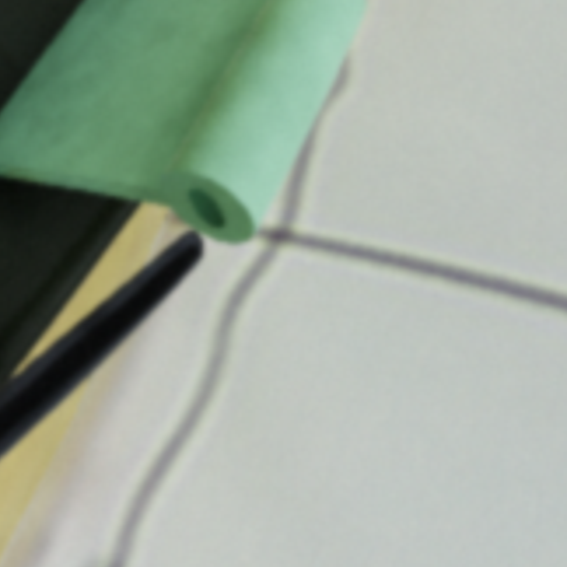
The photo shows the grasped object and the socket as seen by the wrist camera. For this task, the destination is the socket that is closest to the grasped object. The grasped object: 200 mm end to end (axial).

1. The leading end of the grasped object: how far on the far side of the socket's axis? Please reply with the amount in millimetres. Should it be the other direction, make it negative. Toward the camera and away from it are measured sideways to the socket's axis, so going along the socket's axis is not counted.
-5
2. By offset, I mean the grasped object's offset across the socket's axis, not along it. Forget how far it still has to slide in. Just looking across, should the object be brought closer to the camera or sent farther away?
farther away
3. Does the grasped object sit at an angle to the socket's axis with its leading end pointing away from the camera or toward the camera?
Away
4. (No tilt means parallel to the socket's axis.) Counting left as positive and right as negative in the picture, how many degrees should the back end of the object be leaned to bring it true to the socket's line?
-13°
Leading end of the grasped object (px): (199, 241)
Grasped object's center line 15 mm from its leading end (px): (118, 314)
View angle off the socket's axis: 60°
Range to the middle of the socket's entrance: 9.8 cm
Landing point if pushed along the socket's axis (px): (225, 196)
